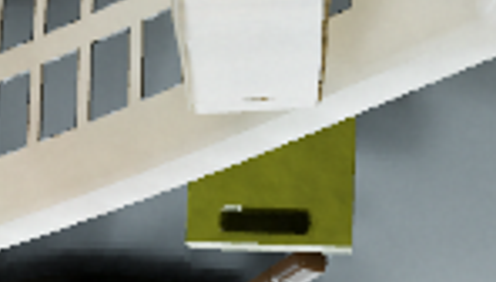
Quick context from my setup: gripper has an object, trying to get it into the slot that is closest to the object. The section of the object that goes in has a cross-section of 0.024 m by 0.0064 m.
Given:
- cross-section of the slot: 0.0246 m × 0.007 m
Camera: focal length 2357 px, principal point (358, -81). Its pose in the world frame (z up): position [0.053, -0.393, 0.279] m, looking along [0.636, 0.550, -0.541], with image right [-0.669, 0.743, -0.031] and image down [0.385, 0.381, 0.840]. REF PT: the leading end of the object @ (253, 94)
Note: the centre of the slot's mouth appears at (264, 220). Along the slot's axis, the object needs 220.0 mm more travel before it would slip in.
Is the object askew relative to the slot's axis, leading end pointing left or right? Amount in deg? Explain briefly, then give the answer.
Leading end at (253, 94)
50 mm back along its center line: (256, 55)
If it were straight, that would be at (244, 60)
The difference has a component of 11.4 px right
At about 6.35 px/mm, that's 11.4 / 6.35 = 1.8 mm
Its rear end leans asin(1.8 / 50) = 2° that way, so its leading end points left
Answer: Left, 2°
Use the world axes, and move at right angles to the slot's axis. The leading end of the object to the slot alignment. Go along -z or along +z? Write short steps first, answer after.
Move right ≈ -2.6 mm, along [-0.66, 0.75, -0.04]
Move down in the image ≈ 10.4 mm, along [0.26, 0.28, 0.92]
z: -2.6 × -0.04 + 10.4 × 0.92 = 9.7 mm
Answer: +z
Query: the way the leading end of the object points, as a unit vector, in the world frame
[0.73, 0.57, -0.37]
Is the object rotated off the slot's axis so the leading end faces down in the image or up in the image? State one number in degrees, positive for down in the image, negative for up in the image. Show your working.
Leading end at (253, 94)
50 mm back along its center line: (256, 55)
If it were straight, that would be at (244, 60)
The difference has a component of 4.4 px up in the image
At about 6.32 px/mm, that's 4.4 / 6.32 = 0.7 mm
Its rear end leans asin(0.7 / 50) = 1° that way, so its leading end points down in the image
Answer: 1
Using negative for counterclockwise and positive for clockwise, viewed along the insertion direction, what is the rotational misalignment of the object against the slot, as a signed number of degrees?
-5°
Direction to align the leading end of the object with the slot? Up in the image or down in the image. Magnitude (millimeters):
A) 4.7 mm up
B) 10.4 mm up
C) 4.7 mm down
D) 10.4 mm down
D
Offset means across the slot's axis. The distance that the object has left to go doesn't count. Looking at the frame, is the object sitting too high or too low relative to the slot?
Too high
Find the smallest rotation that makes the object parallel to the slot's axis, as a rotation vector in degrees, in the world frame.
[0, 1, 2]
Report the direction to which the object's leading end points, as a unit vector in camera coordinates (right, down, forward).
[-0.05, 0.19, 0.98]
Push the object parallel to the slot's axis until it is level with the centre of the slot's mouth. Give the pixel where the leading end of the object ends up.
(274, 181)
